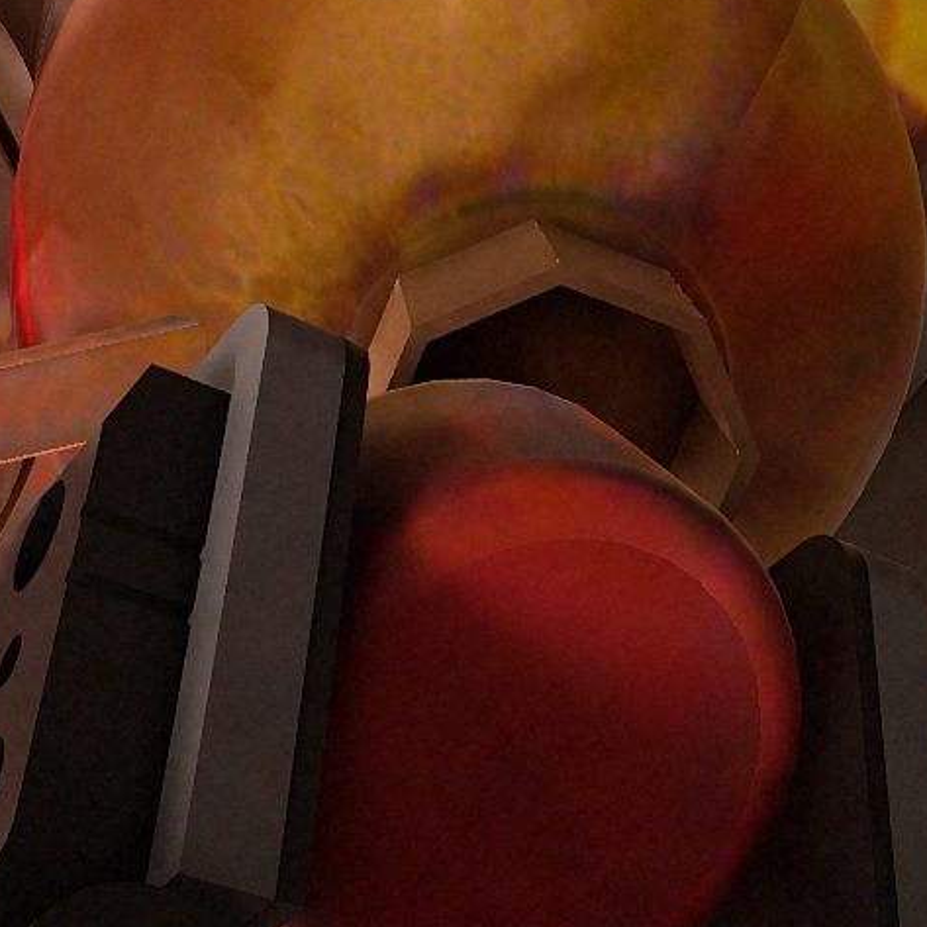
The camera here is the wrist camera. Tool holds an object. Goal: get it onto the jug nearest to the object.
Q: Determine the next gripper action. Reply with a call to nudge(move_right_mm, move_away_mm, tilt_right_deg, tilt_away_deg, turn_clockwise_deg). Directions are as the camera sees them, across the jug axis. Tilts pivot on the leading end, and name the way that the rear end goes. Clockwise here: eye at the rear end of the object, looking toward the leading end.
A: nudge(11.4, -4.1, -12, -4, 0)
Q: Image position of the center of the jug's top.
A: [560, 466]
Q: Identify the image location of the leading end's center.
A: [439, 629]
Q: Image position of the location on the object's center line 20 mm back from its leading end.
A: [537, 751]
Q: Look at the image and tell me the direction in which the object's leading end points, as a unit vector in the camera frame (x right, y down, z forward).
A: [-0.40, -0.19, 0.90]
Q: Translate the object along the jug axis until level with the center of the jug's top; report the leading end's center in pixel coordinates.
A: [426, 563]
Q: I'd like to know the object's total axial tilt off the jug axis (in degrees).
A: 13°
